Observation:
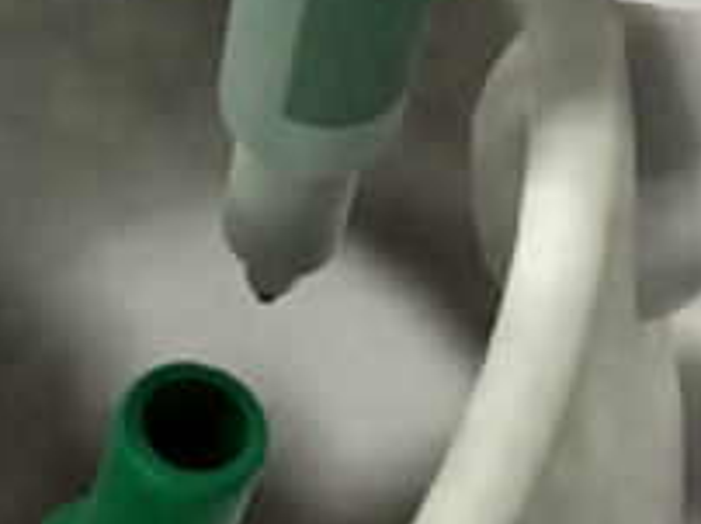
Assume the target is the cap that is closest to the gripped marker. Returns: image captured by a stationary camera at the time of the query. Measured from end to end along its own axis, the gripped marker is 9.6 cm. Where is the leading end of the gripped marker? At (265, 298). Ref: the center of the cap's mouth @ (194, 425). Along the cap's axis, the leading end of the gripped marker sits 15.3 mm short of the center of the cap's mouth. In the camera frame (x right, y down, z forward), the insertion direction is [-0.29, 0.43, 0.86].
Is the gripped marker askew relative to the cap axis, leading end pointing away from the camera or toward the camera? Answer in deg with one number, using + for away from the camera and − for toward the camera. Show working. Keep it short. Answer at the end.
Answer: If it were straight, the gripped marker would be seen about 35° from end-on
It's seen about 30° from end-on
Its back end leans 35 - 30 = 5° toward the camera, so its leading end points away from the camera
So: 5
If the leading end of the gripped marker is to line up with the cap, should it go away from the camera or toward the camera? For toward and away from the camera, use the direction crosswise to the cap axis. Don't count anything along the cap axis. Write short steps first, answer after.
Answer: Leading end at (265, 298), cap at (194, 425)
Gap along the axis ≈ 15.3 mm
Pushed straight in, it lands at (219, 420)
Its miss has a component of 12.7 px away from the camera
Scale that way ≈ 12.82 px/mm
Offset = 12.7 / 12.82 = 1.0 mm
So: toward
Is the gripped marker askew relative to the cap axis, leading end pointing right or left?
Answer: right
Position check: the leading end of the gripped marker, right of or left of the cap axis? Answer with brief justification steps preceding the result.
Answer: Leading end at (265, 298), cap at (194, 425)
Gap along the axis ≈ 15.3 mm
Pushed straight in, it lands at (219, 420)
Its miss has a component of 21.7 px right
Scale that way ≈ 15.2 px/mm
Offset = 21.7 / 15.2 = 1.4 mm
So: right
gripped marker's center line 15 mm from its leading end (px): (295, 166)
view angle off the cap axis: 31°
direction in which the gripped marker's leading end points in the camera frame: [-0.21, 0.38, 0.90]
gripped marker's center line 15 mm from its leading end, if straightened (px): (318, 156)
